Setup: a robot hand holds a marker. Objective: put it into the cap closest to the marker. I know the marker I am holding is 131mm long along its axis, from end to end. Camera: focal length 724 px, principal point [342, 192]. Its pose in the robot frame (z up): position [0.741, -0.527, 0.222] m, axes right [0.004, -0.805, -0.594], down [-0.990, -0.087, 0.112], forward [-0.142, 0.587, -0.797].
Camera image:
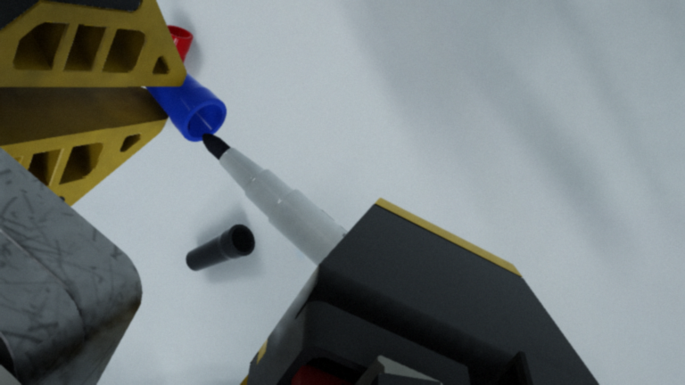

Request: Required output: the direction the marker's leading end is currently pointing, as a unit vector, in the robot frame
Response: [0.60, 0.78, 0.20]
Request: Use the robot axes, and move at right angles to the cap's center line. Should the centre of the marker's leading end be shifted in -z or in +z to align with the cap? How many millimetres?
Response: 1.5 mm -z
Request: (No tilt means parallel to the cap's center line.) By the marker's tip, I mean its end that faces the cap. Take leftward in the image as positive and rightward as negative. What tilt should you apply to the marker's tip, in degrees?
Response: -4.9°
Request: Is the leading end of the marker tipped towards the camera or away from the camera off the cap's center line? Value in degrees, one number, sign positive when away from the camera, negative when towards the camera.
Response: -13.7
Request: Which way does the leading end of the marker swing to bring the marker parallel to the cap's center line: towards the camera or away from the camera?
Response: Away
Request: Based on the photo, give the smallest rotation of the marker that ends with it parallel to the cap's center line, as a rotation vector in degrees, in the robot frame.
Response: [-12, 8, 4]
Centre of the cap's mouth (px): [205, 121]
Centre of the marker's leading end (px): [203, 134]
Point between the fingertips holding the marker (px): [369, 264]
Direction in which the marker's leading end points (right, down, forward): [-0.74, -0.64, 0.21]
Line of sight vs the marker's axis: 66.7°
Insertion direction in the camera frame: [-0.64, -0.63, 0.44]
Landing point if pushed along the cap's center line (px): [197, 128]
